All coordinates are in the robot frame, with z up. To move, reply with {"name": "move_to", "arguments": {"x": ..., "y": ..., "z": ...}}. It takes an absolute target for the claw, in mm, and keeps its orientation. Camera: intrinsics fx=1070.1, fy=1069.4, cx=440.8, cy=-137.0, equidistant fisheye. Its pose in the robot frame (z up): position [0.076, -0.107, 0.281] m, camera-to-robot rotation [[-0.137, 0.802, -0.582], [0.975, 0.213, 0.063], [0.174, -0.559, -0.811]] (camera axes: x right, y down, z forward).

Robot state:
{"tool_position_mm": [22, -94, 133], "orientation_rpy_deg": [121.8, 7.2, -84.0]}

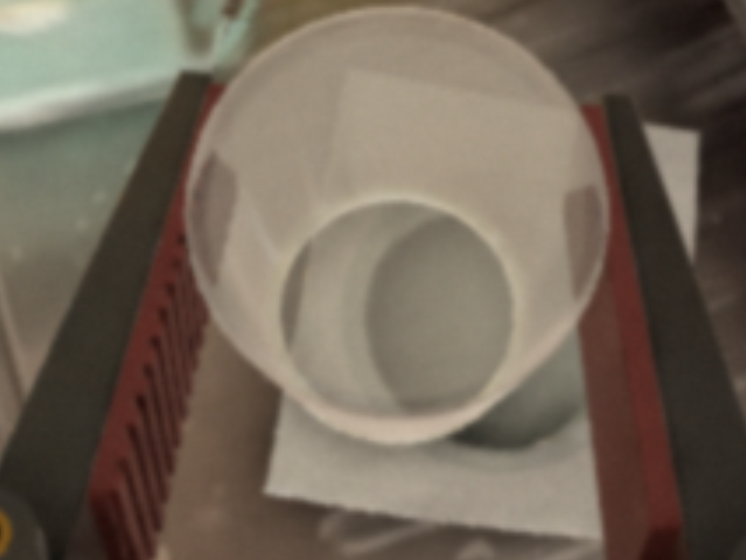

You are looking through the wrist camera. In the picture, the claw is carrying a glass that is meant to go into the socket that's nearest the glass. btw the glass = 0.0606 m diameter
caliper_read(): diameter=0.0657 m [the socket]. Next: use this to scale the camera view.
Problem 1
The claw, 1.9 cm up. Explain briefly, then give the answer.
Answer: Now at [22, -94, 133]
Move by [0, 0, 19]
x: 22 + 0 = 22
y: -94 + 0 = -94
z: 133 + 19 = 152
Answer: {"name": "move_to", "arguments": {"x": 22, "y": -94, "z": 152}}

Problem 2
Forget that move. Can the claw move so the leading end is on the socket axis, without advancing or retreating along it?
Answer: {"name": "move_to", "arguments": {"x": 17, "y": -68, "z": 133}}
